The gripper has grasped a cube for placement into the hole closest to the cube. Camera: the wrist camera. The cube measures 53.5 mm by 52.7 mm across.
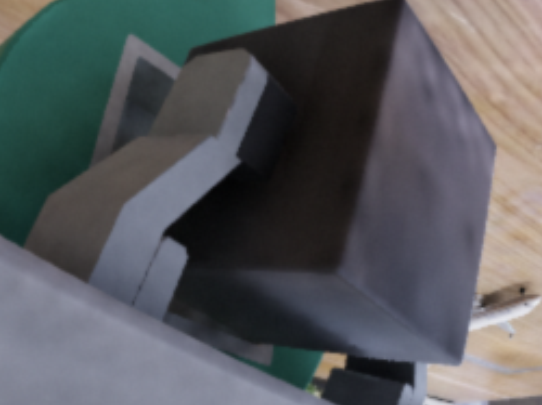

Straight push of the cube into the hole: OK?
No. Swing the cube's tail end 10° up in the image, pivoting on its leading end. Turn it 4° counterclockwise, as seen from its tail end. Then push it straight in.
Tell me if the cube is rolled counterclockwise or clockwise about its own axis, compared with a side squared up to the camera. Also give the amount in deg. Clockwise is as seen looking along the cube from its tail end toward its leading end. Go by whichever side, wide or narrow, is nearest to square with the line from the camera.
clockwise, 30°
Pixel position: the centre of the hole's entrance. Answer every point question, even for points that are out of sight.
[200, 205]
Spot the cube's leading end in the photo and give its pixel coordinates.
[224, 202]
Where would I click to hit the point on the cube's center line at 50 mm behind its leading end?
[416, 193]
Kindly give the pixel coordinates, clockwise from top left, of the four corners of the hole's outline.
[138, 54], [284, 155], [262, 346], [80, 276]
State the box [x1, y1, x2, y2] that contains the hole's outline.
[80, 54, 284, 346]
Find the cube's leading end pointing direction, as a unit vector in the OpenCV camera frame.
[-0.77, 0.06, 0.64]
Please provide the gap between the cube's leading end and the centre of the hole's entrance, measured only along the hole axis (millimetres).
8 mm
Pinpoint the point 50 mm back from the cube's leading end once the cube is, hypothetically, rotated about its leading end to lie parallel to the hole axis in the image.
[410, 147]
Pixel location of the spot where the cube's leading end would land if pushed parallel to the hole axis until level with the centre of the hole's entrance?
[200, 208]
